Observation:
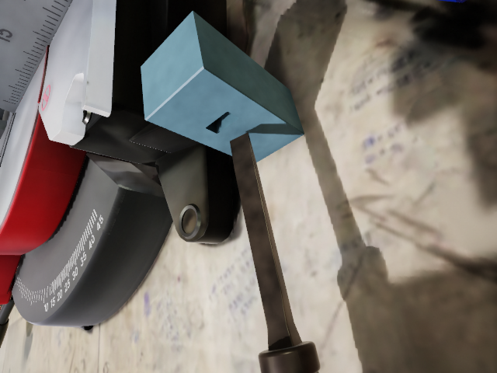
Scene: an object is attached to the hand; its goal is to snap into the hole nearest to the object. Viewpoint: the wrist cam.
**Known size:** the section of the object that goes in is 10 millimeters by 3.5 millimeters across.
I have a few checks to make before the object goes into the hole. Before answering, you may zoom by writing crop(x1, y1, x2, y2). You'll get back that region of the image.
crop(190, 90, 290, 190)
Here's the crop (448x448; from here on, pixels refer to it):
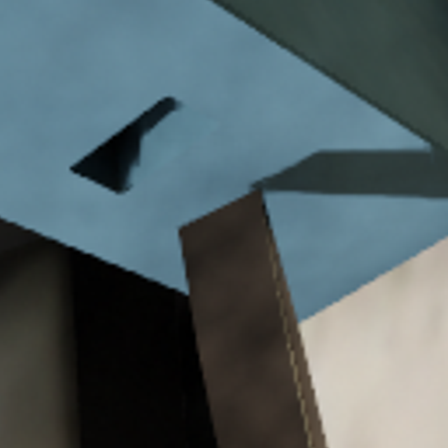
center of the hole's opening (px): [143, 147]
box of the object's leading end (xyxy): [177, 187, 262, 230]
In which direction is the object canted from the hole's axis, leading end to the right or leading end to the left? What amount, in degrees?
0 degrees
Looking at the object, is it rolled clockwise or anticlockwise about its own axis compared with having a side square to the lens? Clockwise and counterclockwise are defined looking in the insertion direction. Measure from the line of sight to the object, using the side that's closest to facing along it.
anticlockwise
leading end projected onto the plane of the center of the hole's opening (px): [209, 168]
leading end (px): [219, 209]
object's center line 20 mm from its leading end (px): [257, 377]
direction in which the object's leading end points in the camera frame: [-0.20, -0.89, 0.40]
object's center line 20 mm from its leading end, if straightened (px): [257, 376]
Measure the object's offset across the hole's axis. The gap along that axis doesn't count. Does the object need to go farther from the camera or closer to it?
Closer to the camera, by 6 mm.
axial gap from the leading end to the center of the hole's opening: 5 mm
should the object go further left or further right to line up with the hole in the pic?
further left
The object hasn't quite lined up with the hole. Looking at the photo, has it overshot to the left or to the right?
It has overshot to the right.
